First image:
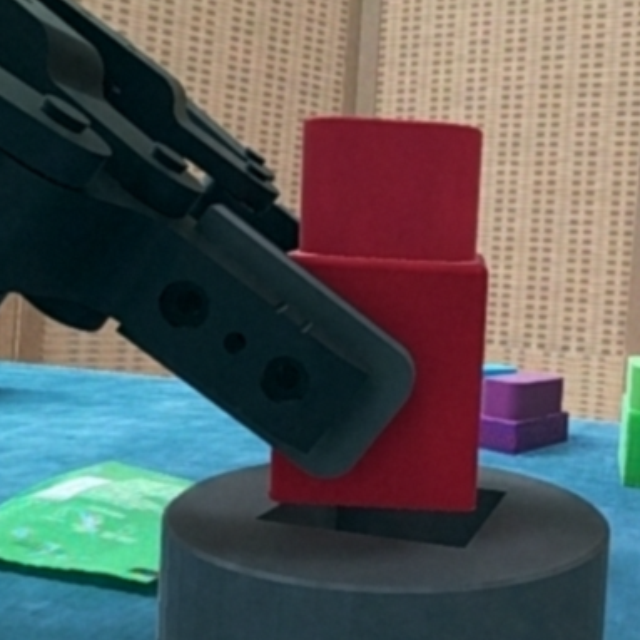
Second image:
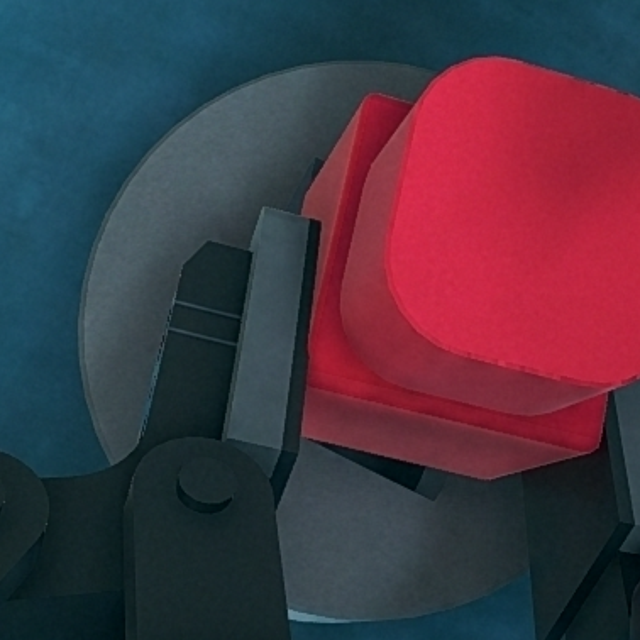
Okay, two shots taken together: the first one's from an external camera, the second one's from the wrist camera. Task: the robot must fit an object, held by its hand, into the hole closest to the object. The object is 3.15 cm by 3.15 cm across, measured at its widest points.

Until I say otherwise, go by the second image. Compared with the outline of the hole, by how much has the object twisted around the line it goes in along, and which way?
Anticlockwise, 14°.
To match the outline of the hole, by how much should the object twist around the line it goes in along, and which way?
Clockwise, 14°.
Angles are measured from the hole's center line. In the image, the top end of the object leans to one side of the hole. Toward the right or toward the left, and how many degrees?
Toward the right, 5°
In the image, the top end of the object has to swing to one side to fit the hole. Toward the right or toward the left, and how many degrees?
Toward the left, 5°
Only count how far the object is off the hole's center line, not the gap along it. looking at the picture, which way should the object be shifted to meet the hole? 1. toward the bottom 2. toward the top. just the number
2
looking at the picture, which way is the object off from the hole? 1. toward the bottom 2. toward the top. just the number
1
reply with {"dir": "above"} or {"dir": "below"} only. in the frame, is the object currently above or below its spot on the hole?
{"dir": "below"}
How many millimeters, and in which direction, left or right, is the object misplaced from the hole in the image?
3 mm, right
